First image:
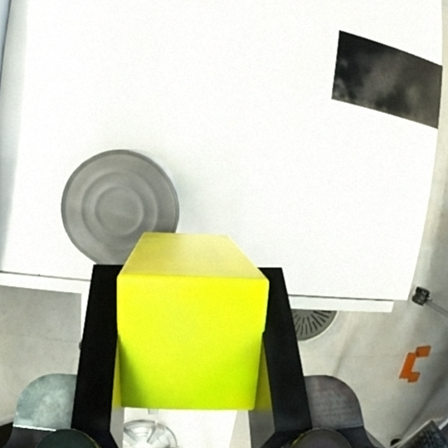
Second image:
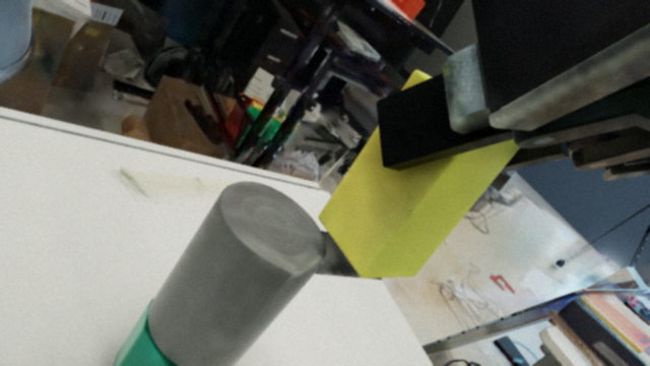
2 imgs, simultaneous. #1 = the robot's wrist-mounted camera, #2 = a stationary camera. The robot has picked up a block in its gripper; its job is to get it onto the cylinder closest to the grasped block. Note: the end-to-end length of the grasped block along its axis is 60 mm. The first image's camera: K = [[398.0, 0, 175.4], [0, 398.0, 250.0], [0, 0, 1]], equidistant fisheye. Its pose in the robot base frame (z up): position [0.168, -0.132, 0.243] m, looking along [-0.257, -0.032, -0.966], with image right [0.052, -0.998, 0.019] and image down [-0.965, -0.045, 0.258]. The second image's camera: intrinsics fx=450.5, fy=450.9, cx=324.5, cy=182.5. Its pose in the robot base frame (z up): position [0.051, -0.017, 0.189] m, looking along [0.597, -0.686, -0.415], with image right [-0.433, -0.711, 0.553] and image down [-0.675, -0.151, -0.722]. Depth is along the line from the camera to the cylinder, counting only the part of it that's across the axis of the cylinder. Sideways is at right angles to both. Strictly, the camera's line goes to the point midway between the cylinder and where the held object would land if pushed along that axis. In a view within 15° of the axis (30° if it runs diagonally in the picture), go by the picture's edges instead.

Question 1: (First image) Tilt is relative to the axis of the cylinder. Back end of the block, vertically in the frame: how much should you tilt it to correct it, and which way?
5°, down
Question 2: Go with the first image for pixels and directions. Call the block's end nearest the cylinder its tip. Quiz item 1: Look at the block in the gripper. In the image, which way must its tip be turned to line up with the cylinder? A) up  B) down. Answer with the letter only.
A
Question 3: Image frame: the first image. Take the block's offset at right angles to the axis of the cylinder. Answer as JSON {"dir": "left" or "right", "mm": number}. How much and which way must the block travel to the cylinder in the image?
{"dir": "left", "mm": 23.5}
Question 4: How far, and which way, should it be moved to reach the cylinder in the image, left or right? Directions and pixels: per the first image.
23.5 mm left
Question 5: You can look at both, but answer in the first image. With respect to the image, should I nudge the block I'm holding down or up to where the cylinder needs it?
up
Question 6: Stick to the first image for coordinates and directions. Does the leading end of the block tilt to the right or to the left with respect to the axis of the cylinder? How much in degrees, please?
right, 1°
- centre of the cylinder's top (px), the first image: [117, 212]
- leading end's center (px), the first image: [184, 275]
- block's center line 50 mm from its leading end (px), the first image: [189, 330]
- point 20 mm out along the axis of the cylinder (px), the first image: [109, 223]
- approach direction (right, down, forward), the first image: [-0.02, -0.26, 0.97]
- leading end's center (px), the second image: [365, 247]
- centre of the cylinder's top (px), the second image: [275, 225]
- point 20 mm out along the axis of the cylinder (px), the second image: [305, 184]
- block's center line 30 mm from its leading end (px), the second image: [414, 181]
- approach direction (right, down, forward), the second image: [-0.55, 0.72, 0.41]
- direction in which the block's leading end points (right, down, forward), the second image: [-0.50, 0.78, 0.38]
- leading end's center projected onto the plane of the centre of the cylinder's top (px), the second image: [347, 268]
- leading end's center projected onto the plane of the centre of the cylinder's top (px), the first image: [183, 265]
